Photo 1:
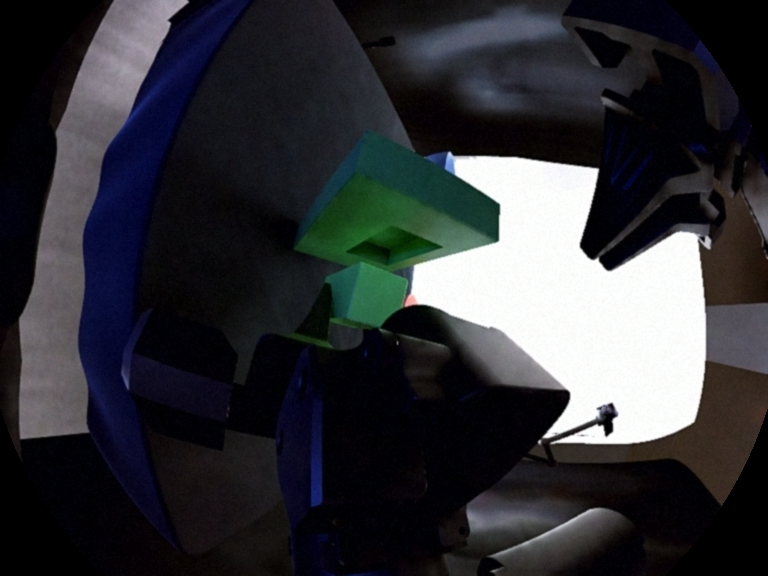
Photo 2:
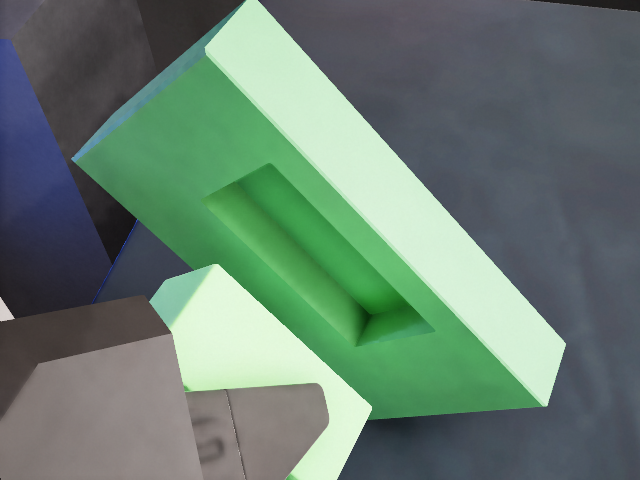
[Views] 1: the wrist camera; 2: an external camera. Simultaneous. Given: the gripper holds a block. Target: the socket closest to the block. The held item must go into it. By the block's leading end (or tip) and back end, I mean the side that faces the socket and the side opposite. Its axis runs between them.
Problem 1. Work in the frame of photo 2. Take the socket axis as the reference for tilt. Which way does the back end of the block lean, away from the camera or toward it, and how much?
Away from the camera, 3 degrees.
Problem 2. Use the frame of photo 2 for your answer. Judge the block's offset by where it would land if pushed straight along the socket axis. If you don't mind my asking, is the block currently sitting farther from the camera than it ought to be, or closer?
farther
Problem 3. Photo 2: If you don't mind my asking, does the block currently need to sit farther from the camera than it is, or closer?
closer
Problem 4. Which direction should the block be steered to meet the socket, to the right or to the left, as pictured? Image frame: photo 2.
It should be steered to the right.
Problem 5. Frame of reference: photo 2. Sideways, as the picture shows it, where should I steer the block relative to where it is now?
Further right
